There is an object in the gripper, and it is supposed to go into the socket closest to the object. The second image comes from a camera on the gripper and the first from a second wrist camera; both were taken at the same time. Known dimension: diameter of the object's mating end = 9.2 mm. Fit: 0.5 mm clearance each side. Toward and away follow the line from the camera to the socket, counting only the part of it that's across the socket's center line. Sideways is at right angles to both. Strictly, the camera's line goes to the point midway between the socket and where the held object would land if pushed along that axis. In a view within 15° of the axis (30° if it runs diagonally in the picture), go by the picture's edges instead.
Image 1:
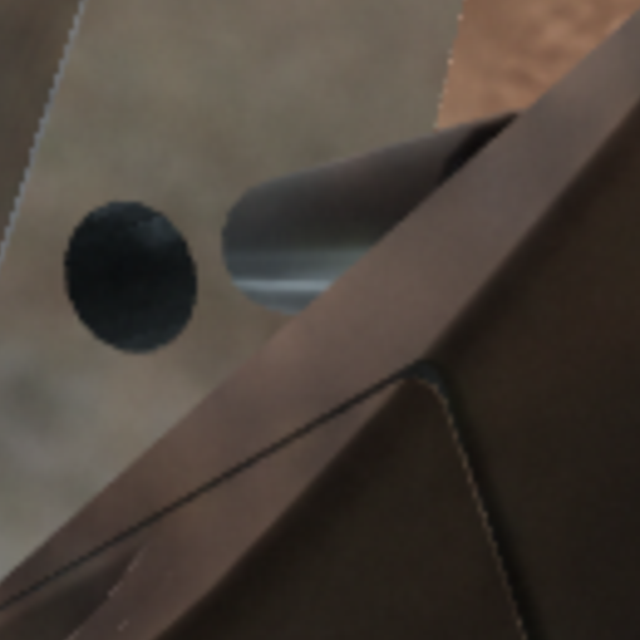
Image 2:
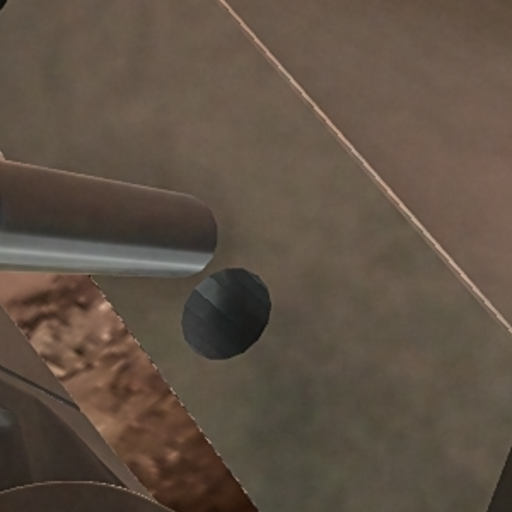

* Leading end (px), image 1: (280, 245)
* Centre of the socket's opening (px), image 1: (131, 276)
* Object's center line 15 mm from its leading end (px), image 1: (351, 238)
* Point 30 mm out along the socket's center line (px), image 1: (397, 186)
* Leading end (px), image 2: (187, 236)
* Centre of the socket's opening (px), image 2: (225, 313)
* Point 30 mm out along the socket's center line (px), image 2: (87, 195)
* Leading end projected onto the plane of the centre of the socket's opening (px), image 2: (243, 286)
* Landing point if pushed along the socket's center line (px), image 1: (174, 279)

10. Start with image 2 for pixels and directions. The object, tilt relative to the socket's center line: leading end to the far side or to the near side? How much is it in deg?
Far side, 13°

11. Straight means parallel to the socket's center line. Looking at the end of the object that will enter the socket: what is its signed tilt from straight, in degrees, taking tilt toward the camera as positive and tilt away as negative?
-13°

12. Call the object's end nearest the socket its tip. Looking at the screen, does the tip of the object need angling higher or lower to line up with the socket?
Lower

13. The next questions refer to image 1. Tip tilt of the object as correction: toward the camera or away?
As correction, the tip should be tilted 20° toward the camera.

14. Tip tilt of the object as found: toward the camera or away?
As found, the tip is tilted 20° away from the camera.

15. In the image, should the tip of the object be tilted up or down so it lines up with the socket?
down

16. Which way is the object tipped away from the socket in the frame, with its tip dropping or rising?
rising
